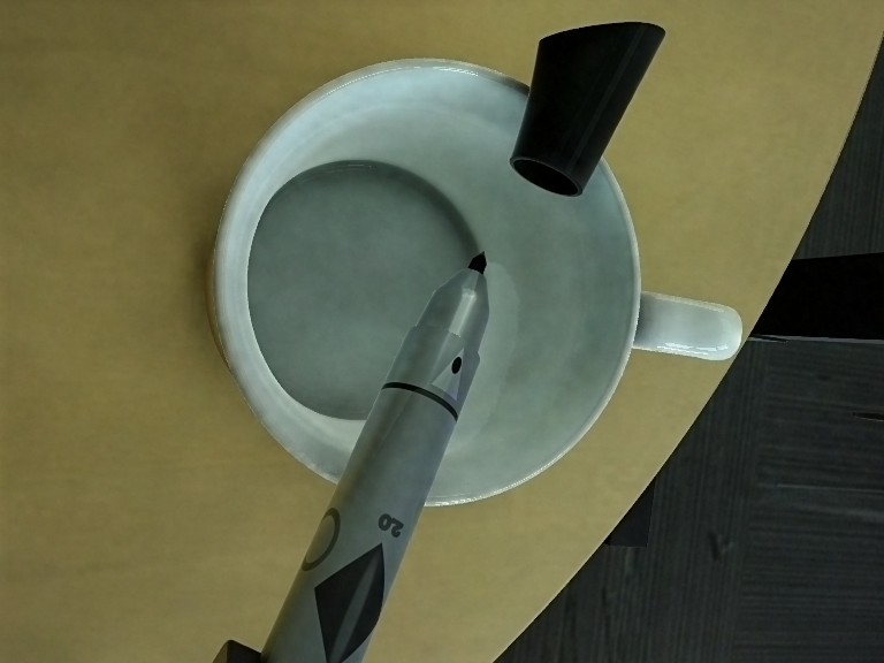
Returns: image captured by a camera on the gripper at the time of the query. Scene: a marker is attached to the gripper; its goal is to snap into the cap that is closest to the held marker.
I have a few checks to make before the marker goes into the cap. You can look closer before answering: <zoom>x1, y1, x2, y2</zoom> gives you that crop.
<zoom>370, 70, 690, 390</zoom>
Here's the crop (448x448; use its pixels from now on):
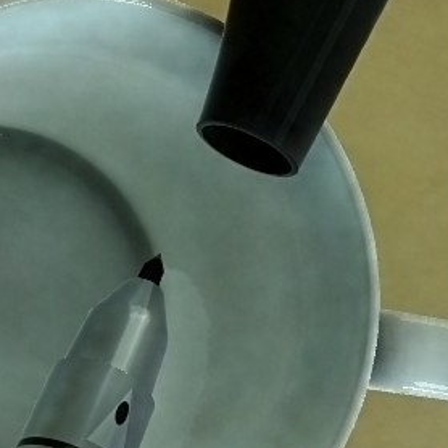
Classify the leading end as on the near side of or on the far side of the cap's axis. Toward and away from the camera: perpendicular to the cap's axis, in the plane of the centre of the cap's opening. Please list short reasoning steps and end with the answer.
Leading end at [160, 252], cap at [246, 149]
Gap along the axis ≈ 18.4 mm
Pushed straight in, it lands at [215, 143]
Its miss has a component of 7.7 px to the far side
Scale that way ≈ 2.21 px/mm
Offset = 7.7 / 2.21 = 3.5 mm
=> far side
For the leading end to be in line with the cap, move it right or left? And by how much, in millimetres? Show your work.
Leading end at [160, 252], cap at [246, 149]
Gap along the axis ≈ 18.4 mm
Pushed straight in, it lands at [215, 143]
Its miss has a component of 31.0 px left
Scale that way ≈ 6.86 px/mm
Offset = 31.0 / 6.86 = 4.5 mm
=> right, 4.5 mm
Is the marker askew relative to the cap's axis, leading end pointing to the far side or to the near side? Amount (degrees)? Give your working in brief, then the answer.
If it were straight, the marker would be seen about 78° from end-on
It's seen about 56° from end-on
Its back end leans 78 - 56 = 22° to the near side, so its leading end points to the far side
=> far side, 22°
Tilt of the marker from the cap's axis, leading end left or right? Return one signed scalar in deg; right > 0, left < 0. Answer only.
-3
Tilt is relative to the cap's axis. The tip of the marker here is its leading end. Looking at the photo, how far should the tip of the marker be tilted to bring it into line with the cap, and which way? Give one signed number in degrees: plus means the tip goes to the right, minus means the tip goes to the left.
3°
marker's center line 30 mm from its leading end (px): [87, 426]
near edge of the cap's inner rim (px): [254, 135]
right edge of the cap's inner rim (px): [290, 171]
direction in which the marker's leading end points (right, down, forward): [0.35, -0.82, 0.46]
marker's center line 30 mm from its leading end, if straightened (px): [68, 437]
